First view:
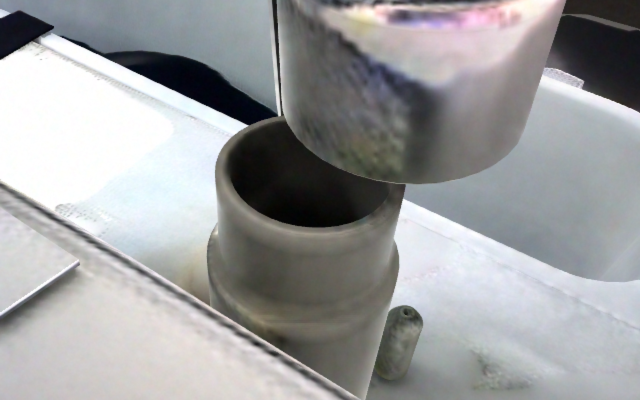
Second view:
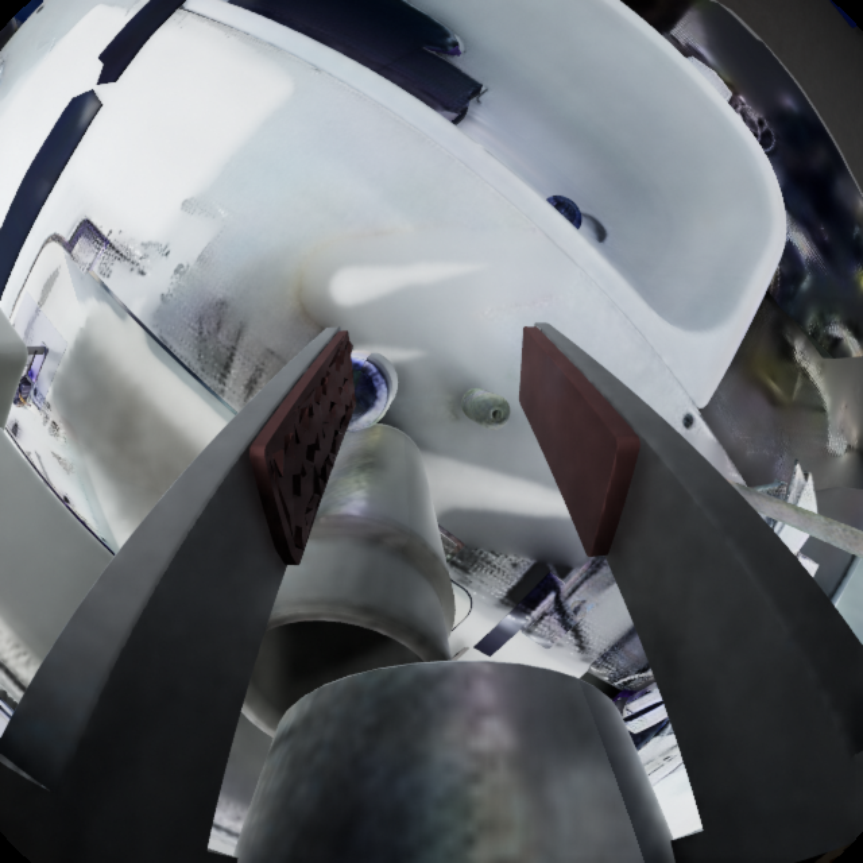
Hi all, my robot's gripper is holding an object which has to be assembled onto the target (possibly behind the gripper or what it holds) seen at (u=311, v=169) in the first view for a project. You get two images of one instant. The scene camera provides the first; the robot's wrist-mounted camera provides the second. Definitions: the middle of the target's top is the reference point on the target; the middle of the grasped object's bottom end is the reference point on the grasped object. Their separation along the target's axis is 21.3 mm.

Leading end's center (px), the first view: [401, 101]
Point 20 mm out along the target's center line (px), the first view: [316, 110]
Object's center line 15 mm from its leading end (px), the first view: [408, 52]
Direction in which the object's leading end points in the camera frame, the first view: [-0.01, 0.69, 0.72]
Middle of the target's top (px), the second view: [336, 697]
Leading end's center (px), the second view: [451, 769]
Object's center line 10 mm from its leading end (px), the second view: [452, 815]
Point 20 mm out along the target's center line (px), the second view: [326, 768]
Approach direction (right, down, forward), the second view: [-0.08, -0.18, 0.98]
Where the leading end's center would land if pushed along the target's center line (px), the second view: [440, 693]
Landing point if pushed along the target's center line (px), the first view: [389, 163]
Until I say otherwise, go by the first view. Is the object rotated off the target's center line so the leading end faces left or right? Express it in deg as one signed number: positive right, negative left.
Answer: 4
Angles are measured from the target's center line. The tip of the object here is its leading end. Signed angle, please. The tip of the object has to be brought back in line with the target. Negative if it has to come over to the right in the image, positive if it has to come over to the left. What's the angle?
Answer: 4°
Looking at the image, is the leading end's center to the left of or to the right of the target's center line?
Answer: Right
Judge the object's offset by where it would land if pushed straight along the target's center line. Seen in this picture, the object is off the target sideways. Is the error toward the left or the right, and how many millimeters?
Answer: Toward the right, 21.8 mm
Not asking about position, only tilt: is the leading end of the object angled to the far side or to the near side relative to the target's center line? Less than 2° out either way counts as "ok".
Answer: Far side
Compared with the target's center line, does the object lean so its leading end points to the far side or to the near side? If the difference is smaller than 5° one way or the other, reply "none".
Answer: none
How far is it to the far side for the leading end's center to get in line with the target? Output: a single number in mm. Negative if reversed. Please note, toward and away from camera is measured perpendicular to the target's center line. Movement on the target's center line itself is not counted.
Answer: -7.6
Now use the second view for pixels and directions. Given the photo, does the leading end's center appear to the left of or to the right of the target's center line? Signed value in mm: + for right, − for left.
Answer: 22.9
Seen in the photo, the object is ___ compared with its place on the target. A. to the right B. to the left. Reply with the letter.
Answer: A
